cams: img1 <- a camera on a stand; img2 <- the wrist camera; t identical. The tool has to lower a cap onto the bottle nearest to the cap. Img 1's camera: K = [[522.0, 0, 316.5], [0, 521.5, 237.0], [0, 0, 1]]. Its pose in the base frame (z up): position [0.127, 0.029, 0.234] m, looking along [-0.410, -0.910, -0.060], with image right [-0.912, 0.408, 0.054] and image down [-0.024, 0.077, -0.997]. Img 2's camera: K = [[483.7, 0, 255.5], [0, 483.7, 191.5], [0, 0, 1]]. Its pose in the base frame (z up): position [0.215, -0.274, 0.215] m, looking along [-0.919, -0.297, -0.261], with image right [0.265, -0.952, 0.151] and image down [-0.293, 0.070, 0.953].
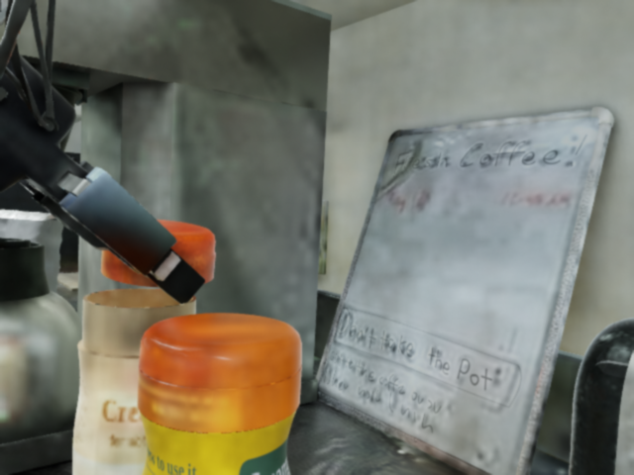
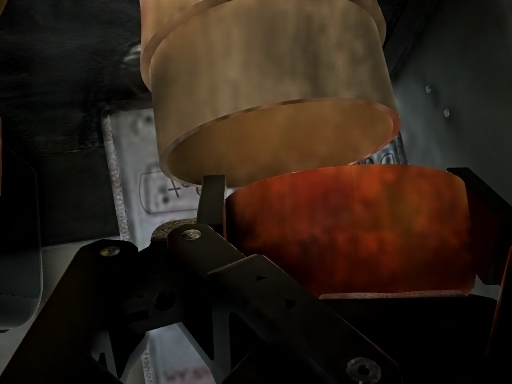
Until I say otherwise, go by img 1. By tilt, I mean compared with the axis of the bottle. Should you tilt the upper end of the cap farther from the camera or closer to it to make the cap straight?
farther

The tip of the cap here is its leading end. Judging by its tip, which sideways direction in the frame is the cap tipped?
Left

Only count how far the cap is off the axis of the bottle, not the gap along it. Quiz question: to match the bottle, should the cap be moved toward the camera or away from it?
Toward it

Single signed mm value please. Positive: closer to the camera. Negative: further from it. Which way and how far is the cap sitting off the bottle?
-24.4

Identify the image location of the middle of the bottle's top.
[141, 297]

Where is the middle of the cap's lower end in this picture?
[158, 273]

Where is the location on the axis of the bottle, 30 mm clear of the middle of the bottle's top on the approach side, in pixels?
[143, 251]

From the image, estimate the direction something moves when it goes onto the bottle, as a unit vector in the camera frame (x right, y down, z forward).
[-0.05, 1.00, 0.06]

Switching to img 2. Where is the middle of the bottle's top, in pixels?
[279, 153]

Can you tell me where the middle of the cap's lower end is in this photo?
[339, 201]

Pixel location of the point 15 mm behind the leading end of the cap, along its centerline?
[343, 247]

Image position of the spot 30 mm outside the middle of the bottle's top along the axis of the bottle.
[297, 255]

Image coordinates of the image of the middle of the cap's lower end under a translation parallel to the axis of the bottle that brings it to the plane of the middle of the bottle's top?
[331, 165]

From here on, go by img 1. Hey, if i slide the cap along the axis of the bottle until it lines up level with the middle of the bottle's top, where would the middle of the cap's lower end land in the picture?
[158, 290]

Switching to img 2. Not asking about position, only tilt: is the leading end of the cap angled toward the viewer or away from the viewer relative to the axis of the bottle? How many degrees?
1.3° away
